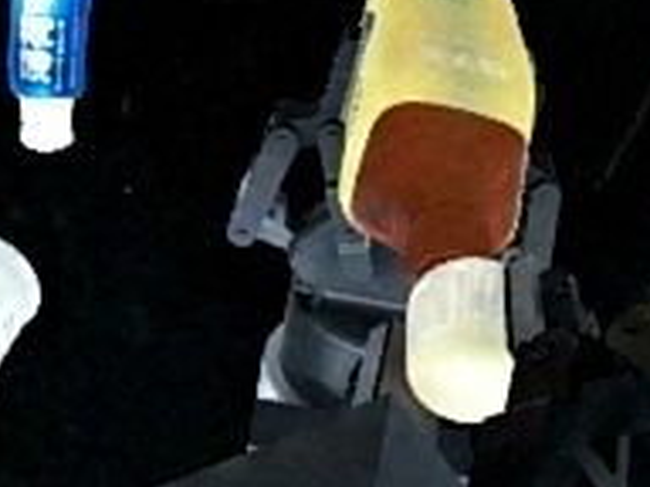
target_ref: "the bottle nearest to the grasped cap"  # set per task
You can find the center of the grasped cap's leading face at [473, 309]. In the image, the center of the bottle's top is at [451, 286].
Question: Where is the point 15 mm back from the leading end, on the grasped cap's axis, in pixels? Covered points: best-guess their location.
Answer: [474, 346]
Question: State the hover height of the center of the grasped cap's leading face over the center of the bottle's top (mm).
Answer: 17.0
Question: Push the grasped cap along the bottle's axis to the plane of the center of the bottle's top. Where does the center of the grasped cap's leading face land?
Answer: [468, 266]
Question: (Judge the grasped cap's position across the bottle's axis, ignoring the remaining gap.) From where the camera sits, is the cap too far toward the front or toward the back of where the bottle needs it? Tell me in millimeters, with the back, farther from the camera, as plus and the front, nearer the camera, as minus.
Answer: -6.2 mm
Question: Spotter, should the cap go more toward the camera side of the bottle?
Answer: No
